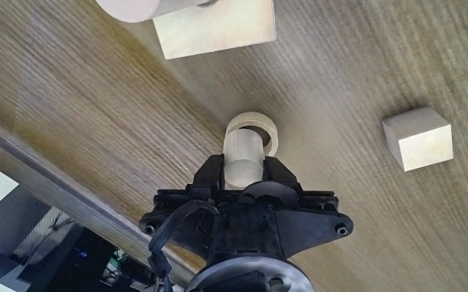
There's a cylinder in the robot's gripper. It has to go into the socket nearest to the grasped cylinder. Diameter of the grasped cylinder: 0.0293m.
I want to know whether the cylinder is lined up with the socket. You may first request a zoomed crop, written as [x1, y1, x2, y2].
[180, 100, 280, 200]
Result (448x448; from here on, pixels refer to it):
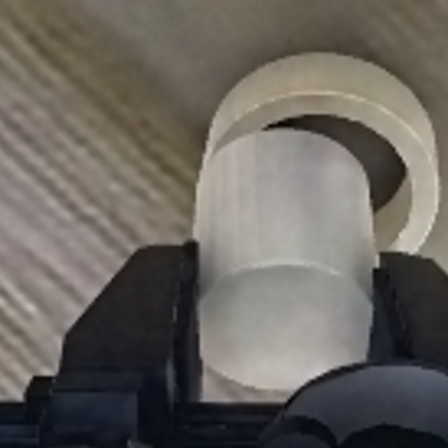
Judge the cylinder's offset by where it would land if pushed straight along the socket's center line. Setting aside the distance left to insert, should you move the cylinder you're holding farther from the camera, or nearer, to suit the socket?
Farther
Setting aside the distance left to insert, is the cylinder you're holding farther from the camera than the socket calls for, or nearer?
Nearer
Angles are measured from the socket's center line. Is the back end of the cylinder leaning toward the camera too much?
No
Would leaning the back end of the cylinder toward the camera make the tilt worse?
No
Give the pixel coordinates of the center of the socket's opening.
(317, 197)
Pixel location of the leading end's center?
(282, 195)
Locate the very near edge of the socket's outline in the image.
(325, 115)
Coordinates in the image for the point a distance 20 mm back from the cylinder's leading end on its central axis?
(283, 280)
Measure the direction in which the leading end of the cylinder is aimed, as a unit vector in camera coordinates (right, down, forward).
[0.02, -0.67, 0.74]
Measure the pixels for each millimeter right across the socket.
5.8
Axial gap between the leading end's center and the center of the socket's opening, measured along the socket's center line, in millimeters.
4.5 mm
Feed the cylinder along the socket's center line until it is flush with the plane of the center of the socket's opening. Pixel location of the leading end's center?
(284, 180)
